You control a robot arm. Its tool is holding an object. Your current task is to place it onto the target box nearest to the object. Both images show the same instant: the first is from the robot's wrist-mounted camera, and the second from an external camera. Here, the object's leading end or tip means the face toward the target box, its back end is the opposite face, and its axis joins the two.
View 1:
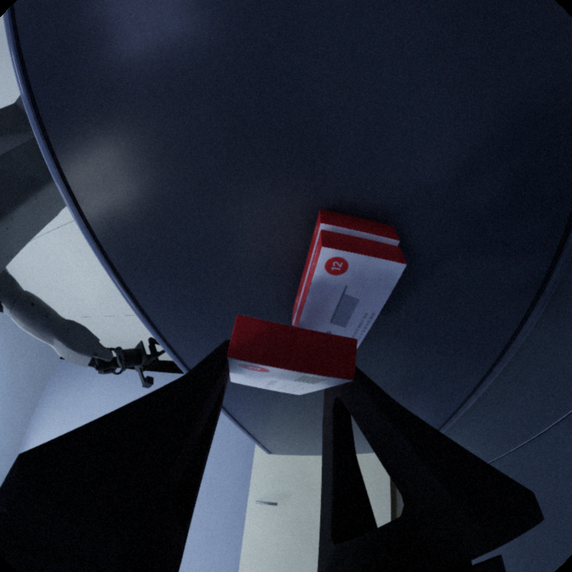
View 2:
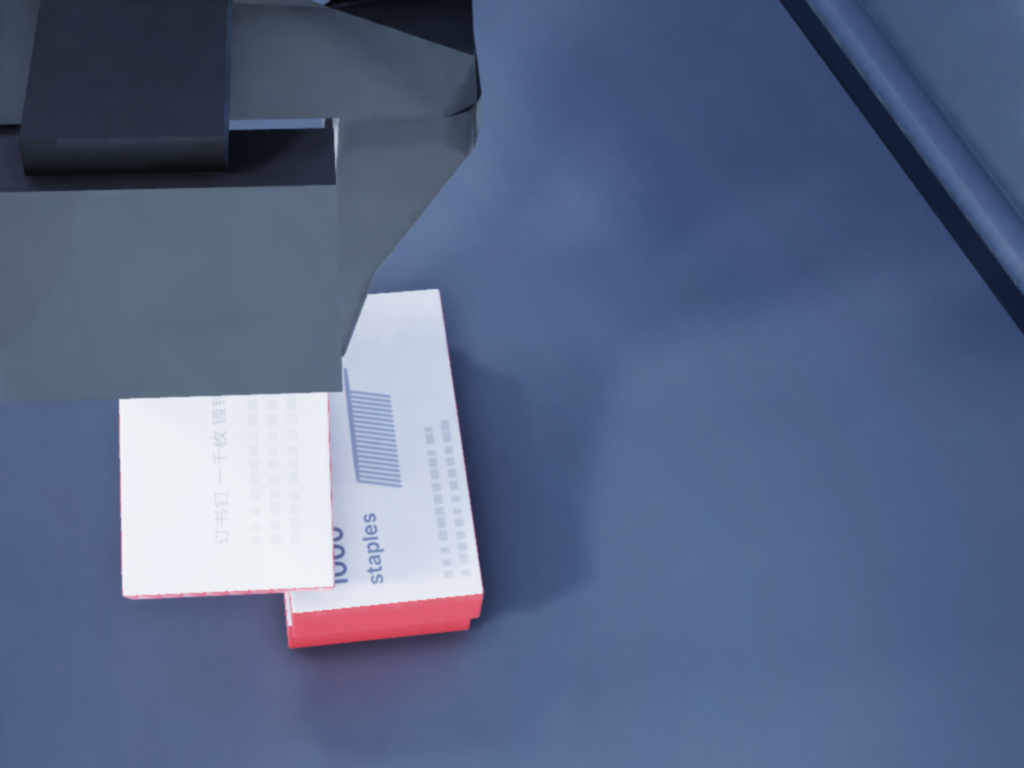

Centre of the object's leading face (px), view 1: [280, 351]
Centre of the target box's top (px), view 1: [341, 312]
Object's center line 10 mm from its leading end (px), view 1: [276, 376]
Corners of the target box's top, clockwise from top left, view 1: [321, 246], [408, 264], [353, 355], [290, 347]
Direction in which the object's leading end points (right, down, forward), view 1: [0.16, -0.87, 0.46]
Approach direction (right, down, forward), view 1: [0.08, -0.69, 0.72]
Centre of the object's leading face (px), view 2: [228, 407]
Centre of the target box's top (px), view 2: [369, 442]
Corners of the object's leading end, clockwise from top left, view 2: [123, 228], [322, 223], [335, 590], [130, 599]
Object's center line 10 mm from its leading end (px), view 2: [225, 399]
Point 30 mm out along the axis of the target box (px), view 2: [371, 369]
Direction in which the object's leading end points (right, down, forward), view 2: [-0.09, 0.15, 0.98]
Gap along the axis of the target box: 24 mm
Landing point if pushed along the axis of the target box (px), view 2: [235, 464]
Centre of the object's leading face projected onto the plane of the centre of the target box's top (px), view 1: [285, 306]

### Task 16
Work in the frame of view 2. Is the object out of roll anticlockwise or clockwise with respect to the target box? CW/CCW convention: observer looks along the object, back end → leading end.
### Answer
Clockwise

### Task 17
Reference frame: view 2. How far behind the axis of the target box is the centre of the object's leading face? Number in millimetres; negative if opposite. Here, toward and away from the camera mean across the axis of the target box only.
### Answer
-4

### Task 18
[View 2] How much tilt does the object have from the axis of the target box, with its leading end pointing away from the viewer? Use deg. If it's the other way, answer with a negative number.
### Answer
+19
